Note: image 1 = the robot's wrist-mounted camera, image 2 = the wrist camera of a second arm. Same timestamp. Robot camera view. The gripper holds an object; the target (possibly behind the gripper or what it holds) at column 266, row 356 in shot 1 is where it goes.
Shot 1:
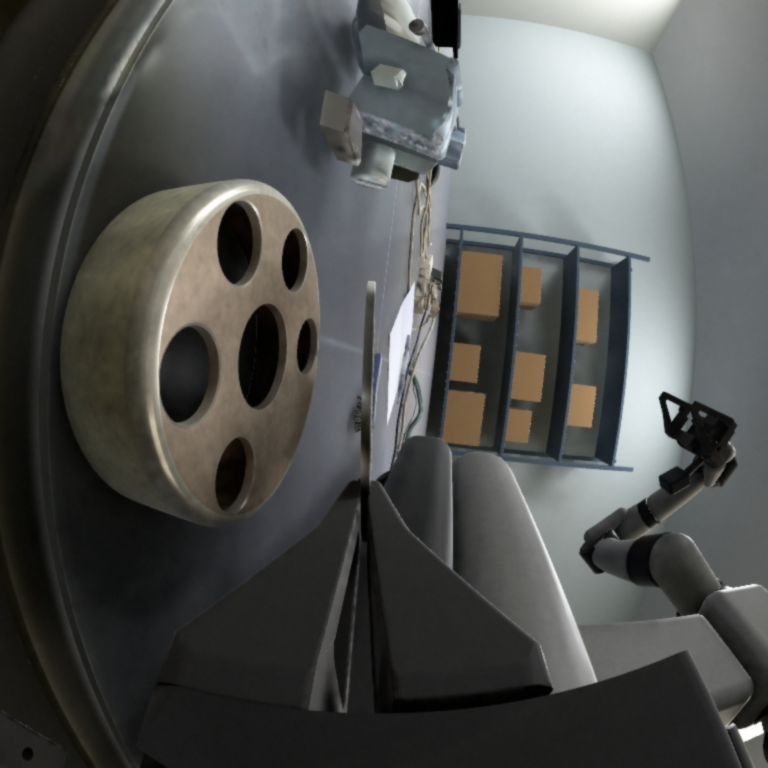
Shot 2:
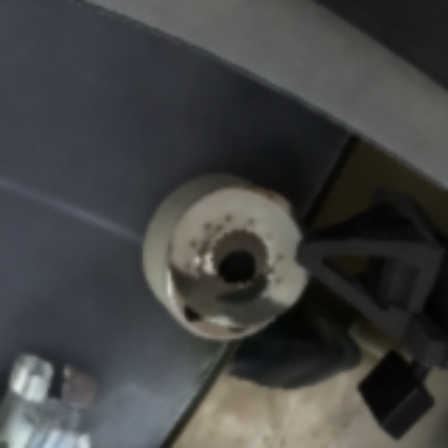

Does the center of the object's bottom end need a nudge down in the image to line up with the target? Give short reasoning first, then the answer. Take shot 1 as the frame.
Leading end at (365,411), target at (266,356)
Gap along the axis ≈ 26.3 mm
Pushed straight on, it lands at (296,402)
Its miss has a component of 40.7 px down in the image
Scale that way ≈ 2.98 px/mm
Offset = 40.7 / 2.98 = 13.7 mm
Answer: no

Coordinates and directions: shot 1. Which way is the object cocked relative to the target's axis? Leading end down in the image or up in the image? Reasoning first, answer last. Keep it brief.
Leading end at (365,411)
10 mm back along its center line: (393,412)
If it were straight, that would be at (392,415)
The difference has a component of 2.8 px up in the image
At about 2.81 px/mm, that's 2.8 / 2.81 = 1.0 mm
Its back end leans asin(1.0 / 10) = 6° that way, so its leading end points down in the image
Answer: down

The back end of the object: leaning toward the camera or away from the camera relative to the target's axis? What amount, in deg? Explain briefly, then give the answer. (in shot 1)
If it were straight, the object would be seen about 79° from end-on
It's seen about 89° from end-on
Its back end leans 89 - 79 = 10° away from the camera, so its leading end points toward the camera
Answer: away, 10°

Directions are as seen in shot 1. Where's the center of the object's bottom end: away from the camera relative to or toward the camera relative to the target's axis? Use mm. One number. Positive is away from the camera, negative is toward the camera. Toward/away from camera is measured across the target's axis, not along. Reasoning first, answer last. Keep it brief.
Shot 1: leading end at (365,411), target at (266,356)
Shot 2: leading end at (241,257), target at (238,272)
Let g be the gap along the axis, d the offset away from shot 1's camera, and s the offset downward in shot 1
s ≈ 13.7 mm
In shot 1 it looks 36.6 mm out along the axis: 0.9 g + 0.44 d - 0.03 s = 36.6
In shot 2 it looks -4.2 mm out along the axis: 0.7 g - 0.7 d - 0.12 s = -4.2
Solving: g = 26.4 mm, d = 30.1 mm
Answer: 30.1

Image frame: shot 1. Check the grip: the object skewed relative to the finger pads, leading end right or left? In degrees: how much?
Unclear from this view: somewhere between 109° left and 75° left. A closer look or another angle would help.
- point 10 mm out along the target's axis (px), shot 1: (296,360)
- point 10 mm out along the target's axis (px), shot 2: (247,281)
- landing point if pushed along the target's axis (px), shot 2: (216,234)

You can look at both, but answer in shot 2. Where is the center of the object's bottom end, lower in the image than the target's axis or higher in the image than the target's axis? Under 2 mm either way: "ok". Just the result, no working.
higher

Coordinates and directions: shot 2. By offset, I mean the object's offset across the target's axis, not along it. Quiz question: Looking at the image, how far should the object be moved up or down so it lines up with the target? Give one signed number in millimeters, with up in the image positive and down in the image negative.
-8.6 mm
